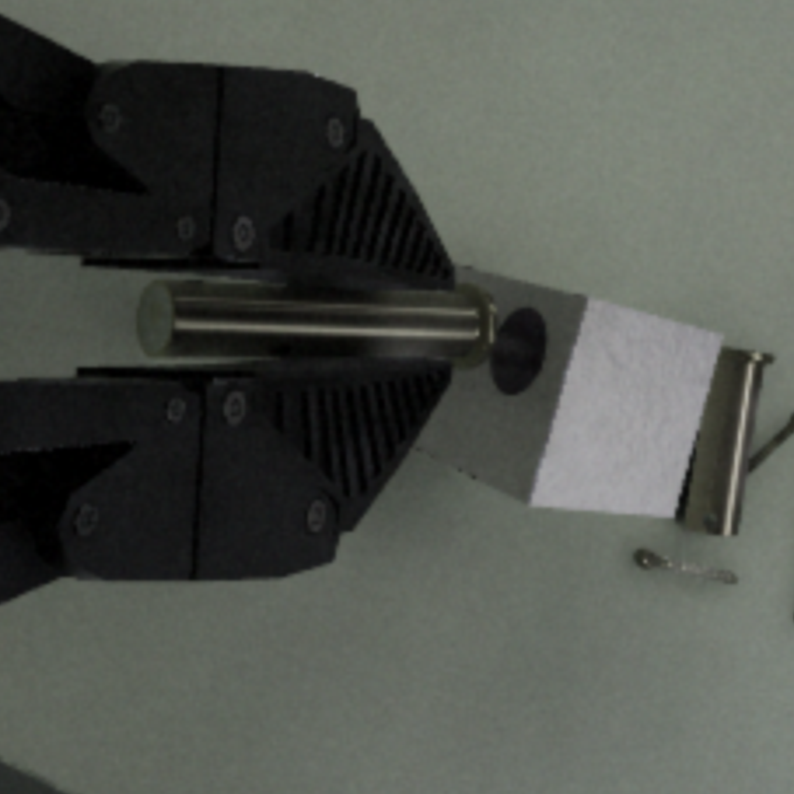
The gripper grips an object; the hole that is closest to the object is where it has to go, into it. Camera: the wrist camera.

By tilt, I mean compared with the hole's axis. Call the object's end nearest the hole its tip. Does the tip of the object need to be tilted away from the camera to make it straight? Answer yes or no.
no
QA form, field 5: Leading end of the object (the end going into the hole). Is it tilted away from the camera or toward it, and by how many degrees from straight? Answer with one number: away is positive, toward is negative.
6°
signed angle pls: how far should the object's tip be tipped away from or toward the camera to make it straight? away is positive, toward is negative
-6°
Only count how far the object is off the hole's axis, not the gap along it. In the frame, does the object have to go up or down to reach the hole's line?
It has to go down in the frame.
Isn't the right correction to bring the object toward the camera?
Yes
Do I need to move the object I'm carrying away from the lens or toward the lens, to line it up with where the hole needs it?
I need to move it toward the lens.
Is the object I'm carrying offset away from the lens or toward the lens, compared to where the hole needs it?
It's offset away from the lens.
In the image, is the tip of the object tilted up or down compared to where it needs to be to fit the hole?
up
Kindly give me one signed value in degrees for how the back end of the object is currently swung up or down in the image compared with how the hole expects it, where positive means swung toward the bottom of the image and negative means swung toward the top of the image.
+10°
